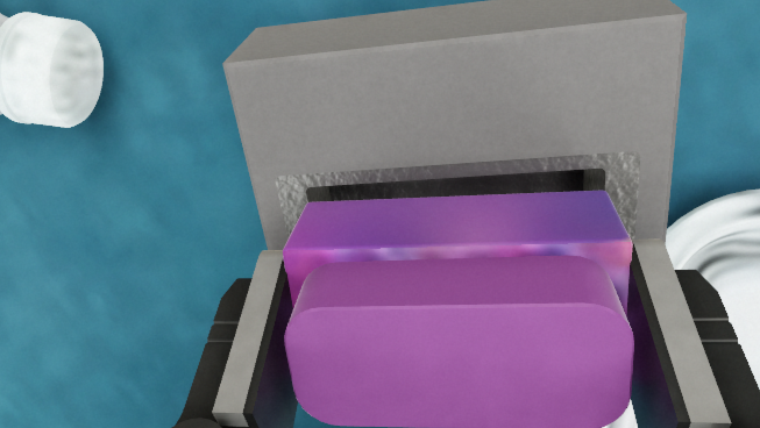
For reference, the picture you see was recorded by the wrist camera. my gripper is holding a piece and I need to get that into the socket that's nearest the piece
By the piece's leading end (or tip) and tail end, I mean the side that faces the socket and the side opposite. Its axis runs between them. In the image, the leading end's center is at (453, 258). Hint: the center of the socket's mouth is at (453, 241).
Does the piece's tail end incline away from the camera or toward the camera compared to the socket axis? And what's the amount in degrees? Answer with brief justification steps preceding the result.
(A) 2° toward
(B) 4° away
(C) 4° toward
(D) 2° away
If it were straight, the piece would be seen about 35° from end-on
It's seen about 31° from end-on
Its tail end leans 35 - 31 = 4° toward the camera, so its leading end points away from the camera
Answer: C
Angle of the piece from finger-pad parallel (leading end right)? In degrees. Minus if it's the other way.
-1
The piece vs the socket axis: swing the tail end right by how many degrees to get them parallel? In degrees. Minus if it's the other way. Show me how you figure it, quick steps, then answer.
Leading end at (453, 258)
30 mm back along its center line: (456, 347)
If it were straight, that would be at (456, 358)
The difference has a component of 0.1 px right
At about 5.83 px/mm, that's 0.1 / 5.83 = 0.0 mm
Its tail end leans asin(0.0 / 30) = 0° that way
Answer: 0
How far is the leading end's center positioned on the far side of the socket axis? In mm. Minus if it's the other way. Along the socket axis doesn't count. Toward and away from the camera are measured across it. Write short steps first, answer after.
Leading end at (453, 258), socket at (453, 241)
Gap along the axis ≈ 7.3 mm
Pushed straight in, it lands at (453, 239)
Its miss has a component of 1.5 px toward the camera
Scale that way ≈ 3.7 px/mm
Offset = 1.5 / 3.7 = 0.4 mm
Answer: -0.4
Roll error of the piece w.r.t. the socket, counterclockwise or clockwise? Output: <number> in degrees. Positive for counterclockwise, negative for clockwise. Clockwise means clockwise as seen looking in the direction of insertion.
-1
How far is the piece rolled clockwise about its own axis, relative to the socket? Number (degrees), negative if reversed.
1
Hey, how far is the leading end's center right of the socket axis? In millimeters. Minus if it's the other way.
-0.2
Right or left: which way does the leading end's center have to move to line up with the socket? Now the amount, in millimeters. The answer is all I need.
0.2 mm right
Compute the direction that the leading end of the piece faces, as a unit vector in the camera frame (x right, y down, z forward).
[0.15, -0.39, 0.91]
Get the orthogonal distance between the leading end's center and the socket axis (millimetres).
0.4
